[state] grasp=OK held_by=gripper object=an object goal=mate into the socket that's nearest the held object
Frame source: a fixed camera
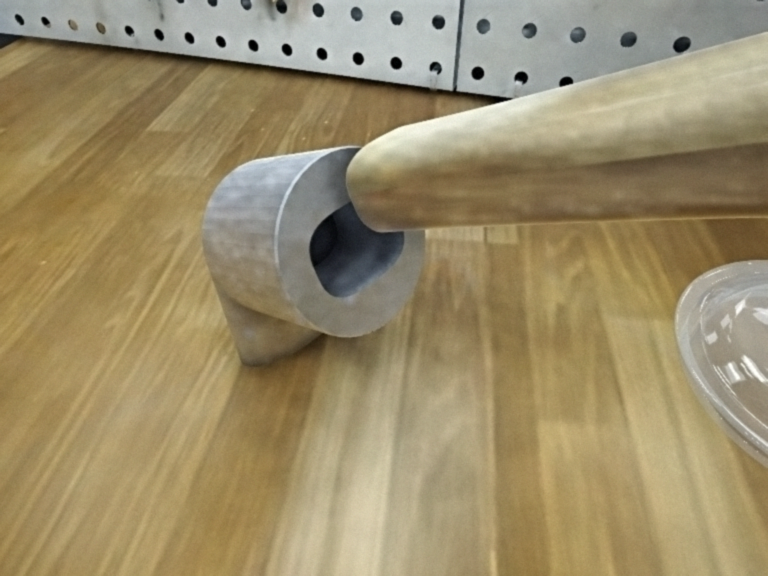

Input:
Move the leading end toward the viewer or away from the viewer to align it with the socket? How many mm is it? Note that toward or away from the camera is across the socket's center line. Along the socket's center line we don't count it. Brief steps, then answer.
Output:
Leading end at (393, 178), socket at (360, 244)
Gap along the axis ≈ 8.7 mm
Pushed straight in, it lands at (369, 180)
Its miss has a component of 8.0 px away from the viewer
Scale that way ≈ 3.28 px/mm
Offset = 8.0 / 3.28 = 2.4 mm
Answer: 2.4 mm toward
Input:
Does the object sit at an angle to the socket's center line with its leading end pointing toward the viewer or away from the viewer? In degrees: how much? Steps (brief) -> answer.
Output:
Leading end at (393, 178)
50 mm back along its center line: (611, 146)
If it were straight, that would be at (620, 165)
The difference has a component of 9.2 px toward the viewer
At about 3.1 px/mm, that's 9.2 / 3.1 = 3.0 mm
Its tail end leans asin(3.0 / 50) = 3° that way, so its leading end points away from the viewer
Answer: 3° away
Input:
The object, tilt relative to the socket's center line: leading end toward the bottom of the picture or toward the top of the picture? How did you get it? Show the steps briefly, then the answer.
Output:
Leading end at (393, 178)
50 mm back along its center line: (611, 146)
If it were straight, that would be at (620, 165)
The difference has a component of 17.4 px toward the top of the picture
At about 7.01 px/mm, that's 17.4 / 7.01 = 2.5 mm
Its tail end leans asin(2.5 / 50) = 3° that way, so its leading end points toward the bottom of the picture
Answer: Down
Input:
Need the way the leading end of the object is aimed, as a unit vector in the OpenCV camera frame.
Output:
[-0.61, -0.08, 0.79]
